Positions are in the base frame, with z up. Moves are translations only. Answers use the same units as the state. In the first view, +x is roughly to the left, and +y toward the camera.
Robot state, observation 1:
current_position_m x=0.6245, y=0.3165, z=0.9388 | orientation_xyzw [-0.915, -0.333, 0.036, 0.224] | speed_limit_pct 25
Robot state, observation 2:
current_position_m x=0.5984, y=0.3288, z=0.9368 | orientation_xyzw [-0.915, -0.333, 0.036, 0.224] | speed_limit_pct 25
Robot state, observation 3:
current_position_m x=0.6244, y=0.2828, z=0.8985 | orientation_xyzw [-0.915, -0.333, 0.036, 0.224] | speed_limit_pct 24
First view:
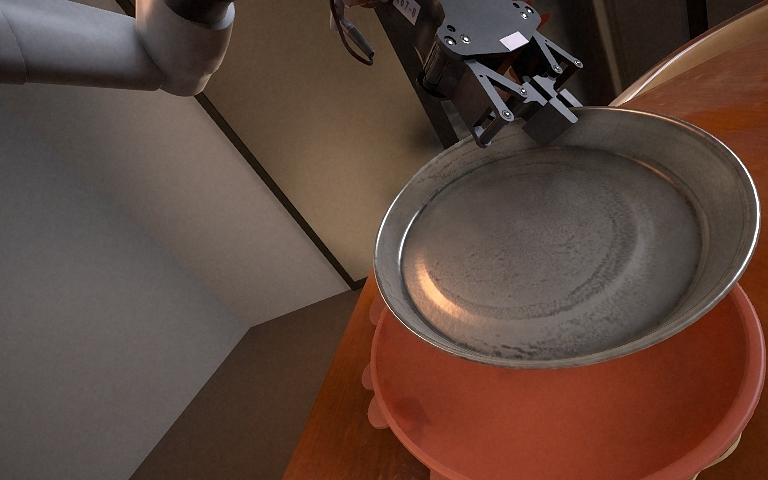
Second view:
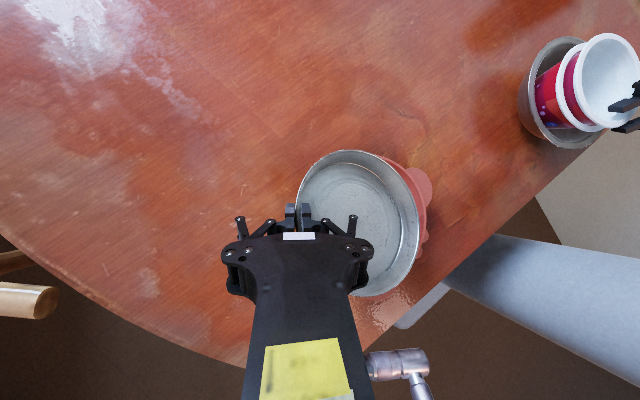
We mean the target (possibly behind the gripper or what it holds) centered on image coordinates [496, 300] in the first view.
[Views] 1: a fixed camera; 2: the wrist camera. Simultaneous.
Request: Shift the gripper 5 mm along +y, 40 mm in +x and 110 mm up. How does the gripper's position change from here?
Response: x=0.0400, y=0.0050, z=0.1100
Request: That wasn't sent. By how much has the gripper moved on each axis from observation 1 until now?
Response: x=-0.0001, y=-0.0337, z=-0.0403
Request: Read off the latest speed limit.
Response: 24%
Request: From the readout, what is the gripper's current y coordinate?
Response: 0.2828
